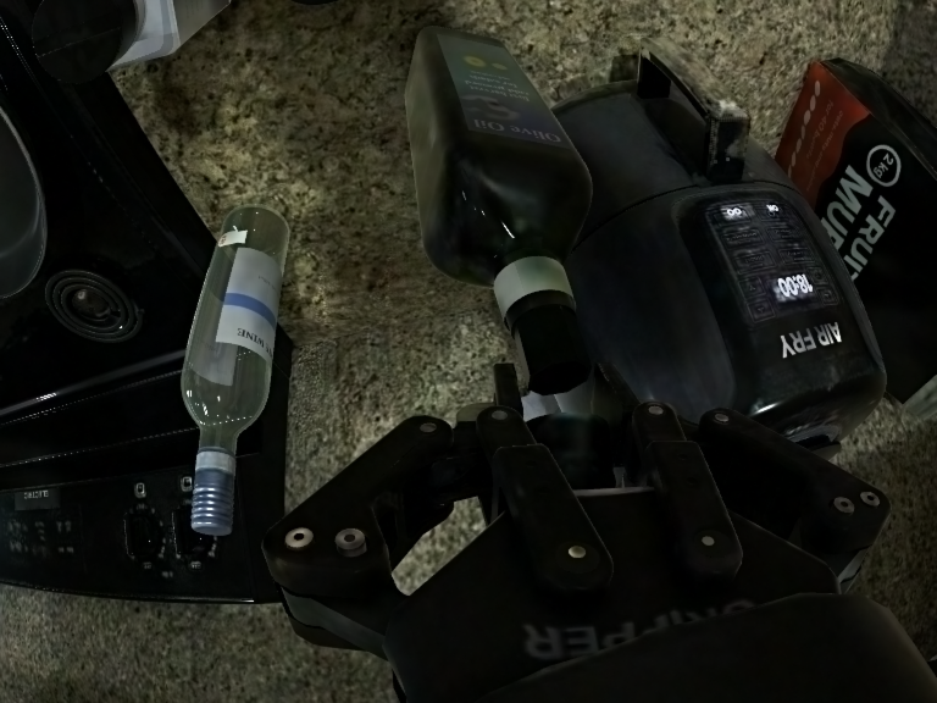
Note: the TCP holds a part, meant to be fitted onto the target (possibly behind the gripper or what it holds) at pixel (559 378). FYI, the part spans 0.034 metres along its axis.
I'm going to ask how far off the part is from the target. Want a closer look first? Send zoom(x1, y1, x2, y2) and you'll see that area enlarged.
zoom(460, 290, 680, 510)
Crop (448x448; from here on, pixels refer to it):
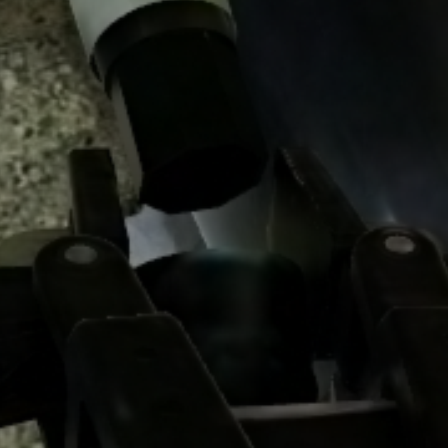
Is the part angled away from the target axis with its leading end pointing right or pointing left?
right
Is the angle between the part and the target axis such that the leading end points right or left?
right
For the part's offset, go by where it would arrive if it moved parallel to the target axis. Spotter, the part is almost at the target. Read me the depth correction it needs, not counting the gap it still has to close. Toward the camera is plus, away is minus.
-13.4 mm
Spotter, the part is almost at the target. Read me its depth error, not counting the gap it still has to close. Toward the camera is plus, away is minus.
+13.4 mm
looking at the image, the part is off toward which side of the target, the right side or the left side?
the left side
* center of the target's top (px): x=203, y=178
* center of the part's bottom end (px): x=207, y=289
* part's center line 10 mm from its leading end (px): x=212, y=348
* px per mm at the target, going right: 5.4
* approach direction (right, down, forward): [-0.15, -0.81, 0.57]
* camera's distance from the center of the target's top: 17.9 cm
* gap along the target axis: 27.0 mm
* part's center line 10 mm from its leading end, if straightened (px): x=222, y=347
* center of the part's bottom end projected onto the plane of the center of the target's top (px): x=169, y=149
